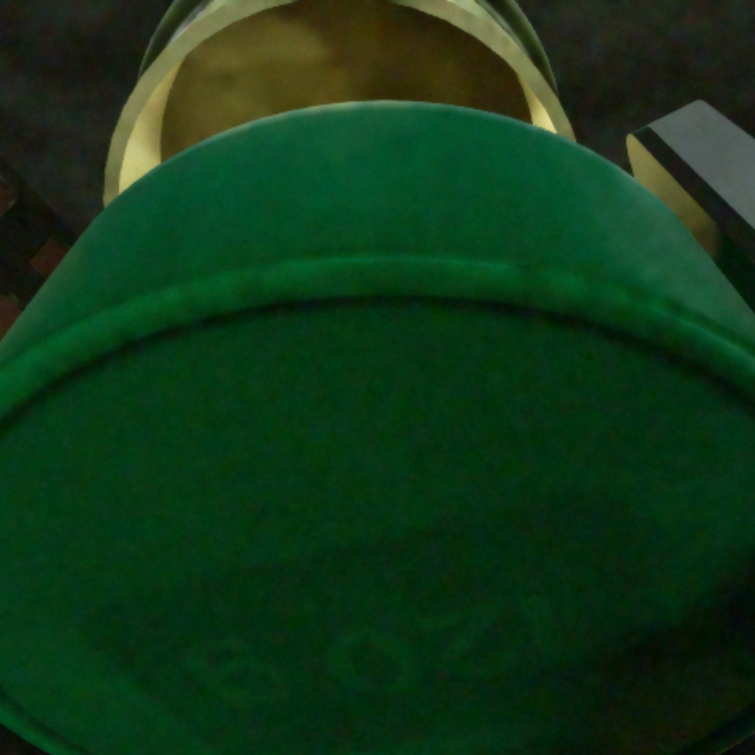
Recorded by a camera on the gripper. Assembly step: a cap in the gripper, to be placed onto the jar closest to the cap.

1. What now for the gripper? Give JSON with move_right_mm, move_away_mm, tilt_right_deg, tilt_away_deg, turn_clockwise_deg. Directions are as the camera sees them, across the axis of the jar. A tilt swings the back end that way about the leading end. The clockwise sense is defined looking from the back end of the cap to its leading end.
{"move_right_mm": -3.7, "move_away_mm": -7.2, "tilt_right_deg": 2, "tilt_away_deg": 2, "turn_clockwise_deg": 0}
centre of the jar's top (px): (350, 253)
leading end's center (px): (386, 456)
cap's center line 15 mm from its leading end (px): (387, 581)
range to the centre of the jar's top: 8.5 cm
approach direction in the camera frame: [-0.04, -0.64, 0.77]
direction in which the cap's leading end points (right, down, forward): [0.00, -0.61, 0.79]
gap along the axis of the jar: 29.9 mm
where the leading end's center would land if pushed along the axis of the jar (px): (378, 300)
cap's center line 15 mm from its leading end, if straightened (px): (393, 585)
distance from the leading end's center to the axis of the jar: 8.1 mm
